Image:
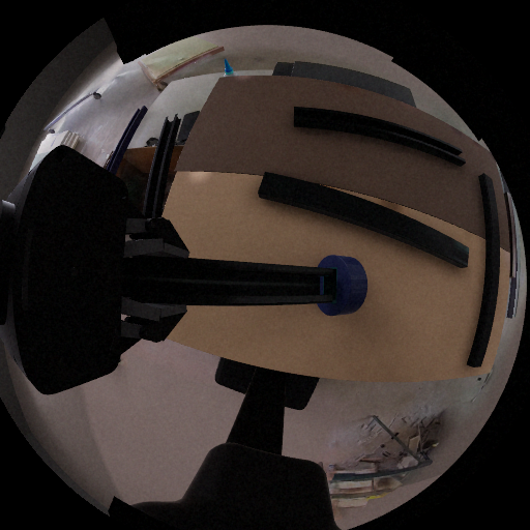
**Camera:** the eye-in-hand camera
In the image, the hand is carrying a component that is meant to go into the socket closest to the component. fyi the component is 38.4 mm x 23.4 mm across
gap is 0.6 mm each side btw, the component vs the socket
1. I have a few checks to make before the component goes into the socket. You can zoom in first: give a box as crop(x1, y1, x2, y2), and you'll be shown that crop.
crop(210, 190, 380, 360)
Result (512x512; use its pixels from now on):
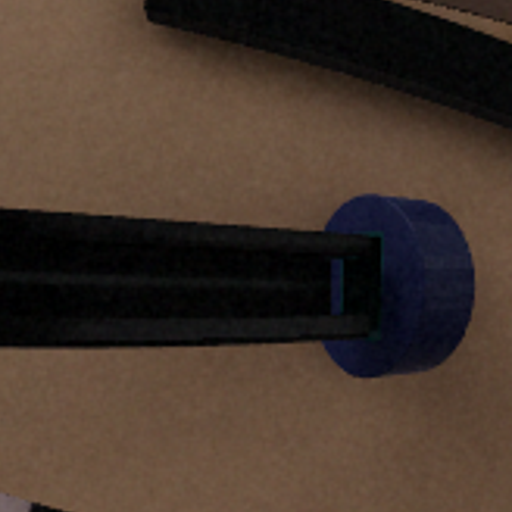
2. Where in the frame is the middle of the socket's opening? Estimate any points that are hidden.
(360, 286)
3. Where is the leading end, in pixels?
(349, 287)
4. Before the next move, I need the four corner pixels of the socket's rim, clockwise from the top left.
(343, 238), (381, 235), (378, 338), (340, 332)
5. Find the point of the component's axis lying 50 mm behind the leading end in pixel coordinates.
(238, 286)
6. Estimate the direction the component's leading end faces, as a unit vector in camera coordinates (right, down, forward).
[0.91, 0.06, 0.42]
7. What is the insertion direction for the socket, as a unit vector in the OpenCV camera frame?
[0.94, 0.06, 0.35]
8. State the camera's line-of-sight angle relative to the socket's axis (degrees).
51°
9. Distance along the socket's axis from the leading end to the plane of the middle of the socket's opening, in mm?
12 mm
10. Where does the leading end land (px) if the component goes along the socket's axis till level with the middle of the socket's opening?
(372, 287)
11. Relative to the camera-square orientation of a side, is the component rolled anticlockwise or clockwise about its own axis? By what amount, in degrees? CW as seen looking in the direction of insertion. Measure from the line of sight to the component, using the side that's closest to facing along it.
anticlockwise, 1°
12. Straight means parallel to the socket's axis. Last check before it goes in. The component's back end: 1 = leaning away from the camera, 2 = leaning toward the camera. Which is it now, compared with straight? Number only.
2
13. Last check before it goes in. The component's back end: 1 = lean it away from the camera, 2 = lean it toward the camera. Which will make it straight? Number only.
1
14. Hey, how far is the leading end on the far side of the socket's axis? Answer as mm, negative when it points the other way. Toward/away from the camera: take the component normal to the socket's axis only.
-8
